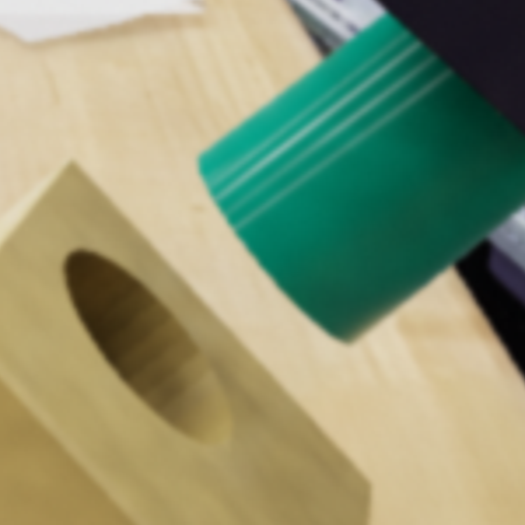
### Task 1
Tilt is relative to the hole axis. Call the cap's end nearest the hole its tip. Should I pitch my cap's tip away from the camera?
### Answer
Yes.
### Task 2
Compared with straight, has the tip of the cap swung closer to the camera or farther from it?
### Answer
closer
